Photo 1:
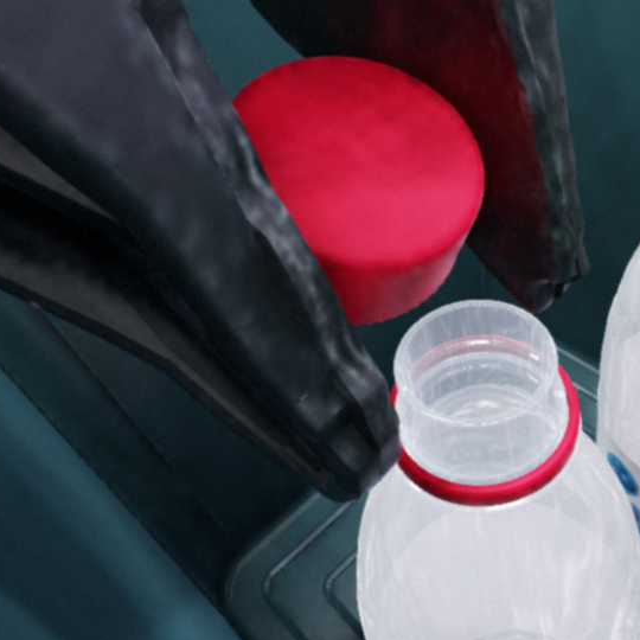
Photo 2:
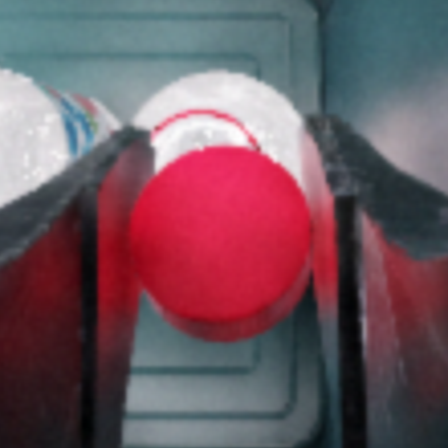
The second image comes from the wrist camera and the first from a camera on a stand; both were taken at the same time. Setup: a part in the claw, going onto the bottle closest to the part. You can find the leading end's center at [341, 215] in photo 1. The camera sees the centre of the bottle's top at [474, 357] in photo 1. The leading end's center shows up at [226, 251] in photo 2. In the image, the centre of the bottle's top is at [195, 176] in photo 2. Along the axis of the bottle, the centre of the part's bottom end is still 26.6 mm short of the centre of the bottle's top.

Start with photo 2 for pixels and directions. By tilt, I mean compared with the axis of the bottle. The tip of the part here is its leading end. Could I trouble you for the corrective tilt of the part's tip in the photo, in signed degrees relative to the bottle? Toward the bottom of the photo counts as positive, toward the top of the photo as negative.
-26°

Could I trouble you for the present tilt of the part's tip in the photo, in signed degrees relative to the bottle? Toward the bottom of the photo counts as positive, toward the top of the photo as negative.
+26°

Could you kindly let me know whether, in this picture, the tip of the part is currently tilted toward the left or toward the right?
The tip is tilted toward the right.

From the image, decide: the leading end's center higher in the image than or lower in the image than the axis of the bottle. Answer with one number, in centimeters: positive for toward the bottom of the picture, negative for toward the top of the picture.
1.3

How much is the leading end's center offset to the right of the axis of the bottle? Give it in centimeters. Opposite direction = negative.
0.9
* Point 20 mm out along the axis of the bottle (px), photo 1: [463, 258]
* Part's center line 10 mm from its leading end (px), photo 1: [353, 167]
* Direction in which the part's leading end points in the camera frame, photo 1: [-0.25, 0.50, 0.83]
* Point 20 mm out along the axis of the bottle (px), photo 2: [185, 178]
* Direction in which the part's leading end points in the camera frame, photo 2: [0.05, 0.57, 0.82]
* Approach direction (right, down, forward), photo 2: [0.00, 0.15, 0.99]
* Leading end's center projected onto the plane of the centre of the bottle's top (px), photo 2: [233, 235]
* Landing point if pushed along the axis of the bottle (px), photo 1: [375, 349]
